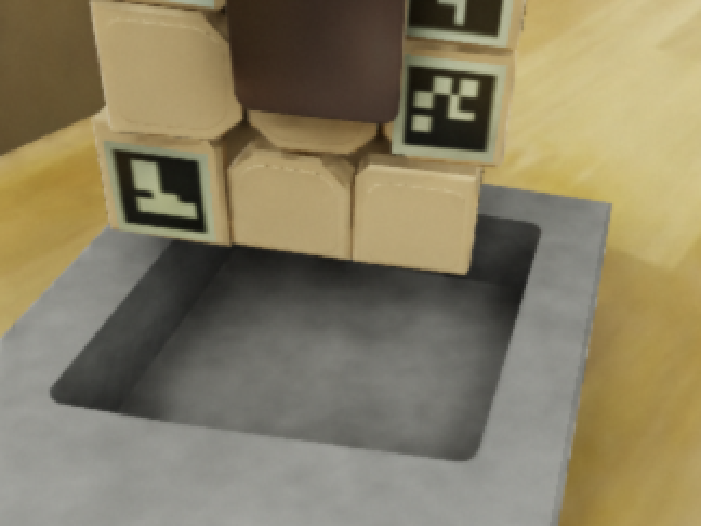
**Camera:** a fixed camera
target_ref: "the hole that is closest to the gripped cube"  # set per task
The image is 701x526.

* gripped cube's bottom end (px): [328, 170]
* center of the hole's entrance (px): [329, 299]
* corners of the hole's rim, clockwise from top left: [226, 174], [543, 224], [474, 474], [39, 400]
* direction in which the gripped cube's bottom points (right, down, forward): [-0.16, 0.75, 0.64]
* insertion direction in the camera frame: [-0.09, 0.75, 0.65]
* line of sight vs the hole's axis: 51°
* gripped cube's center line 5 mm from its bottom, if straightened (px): [326, 146]
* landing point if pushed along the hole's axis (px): [330, 192]
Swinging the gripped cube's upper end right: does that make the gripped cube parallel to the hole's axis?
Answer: no
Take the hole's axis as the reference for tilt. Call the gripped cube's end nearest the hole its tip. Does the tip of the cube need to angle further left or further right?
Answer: Further right
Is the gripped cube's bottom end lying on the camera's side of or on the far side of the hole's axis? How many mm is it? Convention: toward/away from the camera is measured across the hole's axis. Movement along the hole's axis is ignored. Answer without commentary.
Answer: 31 mm to the far side
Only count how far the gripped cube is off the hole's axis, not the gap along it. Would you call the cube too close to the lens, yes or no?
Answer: No
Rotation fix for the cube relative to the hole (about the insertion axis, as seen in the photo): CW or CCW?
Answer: CW
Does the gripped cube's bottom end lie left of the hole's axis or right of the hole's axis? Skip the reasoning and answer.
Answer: right
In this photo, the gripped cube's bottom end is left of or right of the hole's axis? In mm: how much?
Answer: 2 mm right
